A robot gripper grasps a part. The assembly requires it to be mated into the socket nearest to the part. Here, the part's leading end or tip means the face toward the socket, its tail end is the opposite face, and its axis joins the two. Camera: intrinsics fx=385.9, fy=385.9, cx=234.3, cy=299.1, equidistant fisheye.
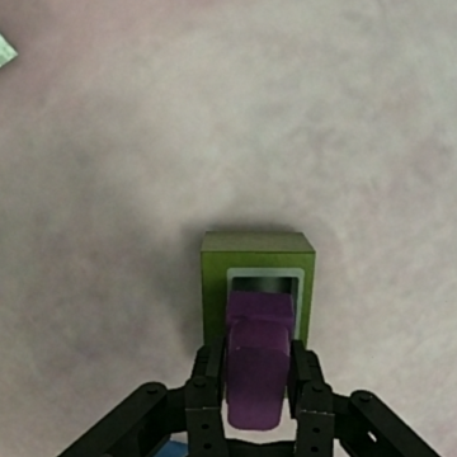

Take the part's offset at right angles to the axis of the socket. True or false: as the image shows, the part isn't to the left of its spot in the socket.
False
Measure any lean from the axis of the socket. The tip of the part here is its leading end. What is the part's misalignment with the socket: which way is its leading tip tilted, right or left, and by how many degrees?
Right, 5 degrees
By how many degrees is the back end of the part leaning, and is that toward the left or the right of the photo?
5°, toward the left.
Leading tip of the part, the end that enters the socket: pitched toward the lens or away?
Toward the lens
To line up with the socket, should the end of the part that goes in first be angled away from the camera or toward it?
away
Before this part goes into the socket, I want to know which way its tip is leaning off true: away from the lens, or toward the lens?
Toward the lens
